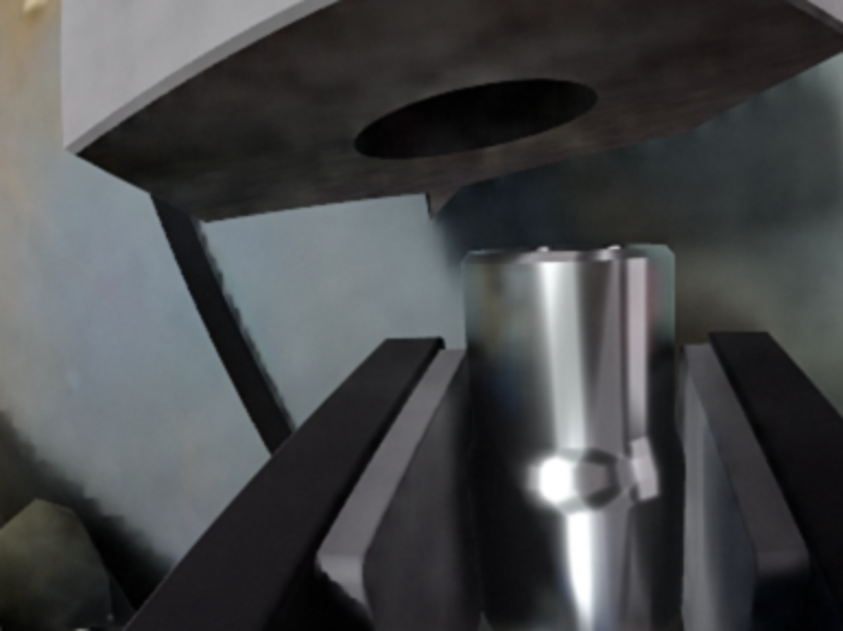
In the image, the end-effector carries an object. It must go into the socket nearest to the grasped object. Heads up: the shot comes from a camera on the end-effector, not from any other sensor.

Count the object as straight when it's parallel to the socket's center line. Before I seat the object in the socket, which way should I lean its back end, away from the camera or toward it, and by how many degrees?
Toward the camera, by 5 degrees.
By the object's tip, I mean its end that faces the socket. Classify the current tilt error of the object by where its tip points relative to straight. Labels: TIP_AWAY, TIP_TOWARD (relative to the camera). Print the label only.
TIP_TOWARD
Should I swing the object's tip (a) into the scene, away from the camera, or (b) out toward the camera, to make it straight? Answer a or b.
a
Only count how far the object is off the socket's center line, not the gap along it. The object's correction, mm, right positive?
-6 mm
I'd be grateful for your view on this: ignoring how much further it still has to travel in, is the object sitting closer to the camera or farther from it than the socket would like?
closer
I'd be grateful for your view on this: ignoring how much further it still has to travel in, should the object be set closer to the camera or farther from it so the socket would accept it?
farther
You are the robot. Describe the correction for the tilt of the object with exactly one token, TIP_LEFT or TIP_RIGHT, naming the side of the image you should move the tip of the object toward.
TIP_LEFT
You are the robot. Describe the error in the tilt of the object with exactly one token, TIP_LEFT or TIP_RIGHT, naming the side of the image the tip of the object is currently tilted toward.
TIP_RIGHT
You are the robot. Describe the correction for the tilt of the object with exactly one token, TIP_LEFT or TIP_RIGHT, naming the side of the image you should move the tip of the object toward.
TIP_LEFT
